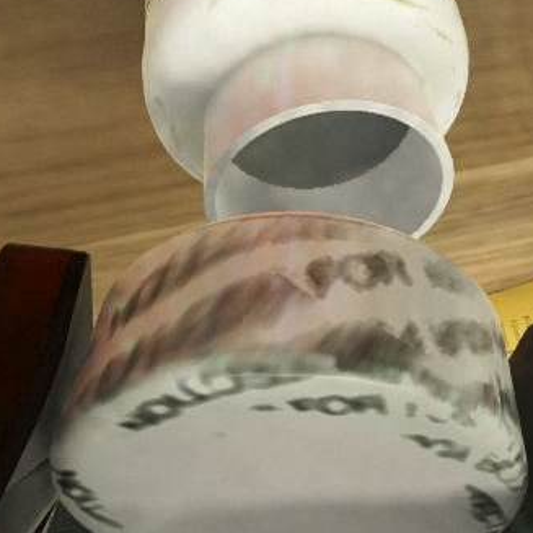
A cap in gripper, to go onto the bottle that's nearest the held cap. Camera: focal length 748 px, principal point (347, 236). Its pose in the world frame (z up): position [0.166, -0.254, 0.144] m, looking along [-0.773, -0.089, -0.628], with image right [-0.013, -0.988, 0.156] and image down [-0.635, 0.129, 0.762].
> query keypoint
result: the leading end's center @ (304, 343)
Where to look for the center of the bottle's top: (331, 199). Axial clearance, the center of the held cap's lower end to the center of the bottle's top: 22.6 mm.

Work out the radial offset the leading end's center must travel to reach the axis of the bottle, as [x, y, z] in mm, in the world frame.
[-4.3, -5.8, 0.0]
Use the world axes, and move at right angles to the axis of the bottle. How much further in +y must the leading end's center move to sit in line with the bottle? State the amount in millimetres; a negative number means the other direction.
-5.8
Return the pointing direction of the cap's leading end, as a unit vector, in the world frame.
[-0.10, -0.17, -0.98]
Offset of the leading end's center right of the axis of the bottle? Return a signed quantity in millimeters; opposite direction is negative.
-5.5
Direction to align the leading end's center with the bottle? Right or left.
right
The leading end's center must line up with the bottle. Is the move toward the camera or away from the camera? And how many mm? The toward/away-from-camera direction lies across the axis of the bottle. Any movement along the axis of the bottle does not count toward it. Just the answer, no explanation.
away, 4.7 mm
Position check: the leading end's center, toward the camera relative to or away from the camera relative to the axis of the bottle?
toward
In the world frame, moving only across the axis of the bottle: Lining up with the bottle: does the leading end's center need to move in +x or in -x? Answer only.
-x
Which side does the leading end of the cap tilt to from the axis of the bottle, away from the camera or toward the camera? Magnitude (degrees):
away, 6 deg
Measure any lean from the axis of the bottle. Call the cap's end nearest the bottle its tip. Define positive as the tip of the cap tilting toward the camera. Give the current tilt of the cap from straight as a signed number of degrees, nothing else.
-6
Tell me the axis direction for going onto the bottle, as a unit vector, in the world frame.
[0.00, 0.00, -1.00]
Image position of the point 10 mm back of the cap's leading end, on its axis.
(298, 433)
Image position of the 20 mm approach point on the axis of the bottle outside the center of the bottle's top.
(357, 336)
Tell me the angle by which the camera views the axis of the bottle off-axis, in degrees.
48 deg
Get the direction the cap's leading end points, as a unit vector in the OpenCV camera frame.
[0.02, -0.71, 0.71]
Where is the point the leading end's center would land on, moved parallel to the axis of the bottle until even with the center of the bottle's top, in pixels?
(281, 181)
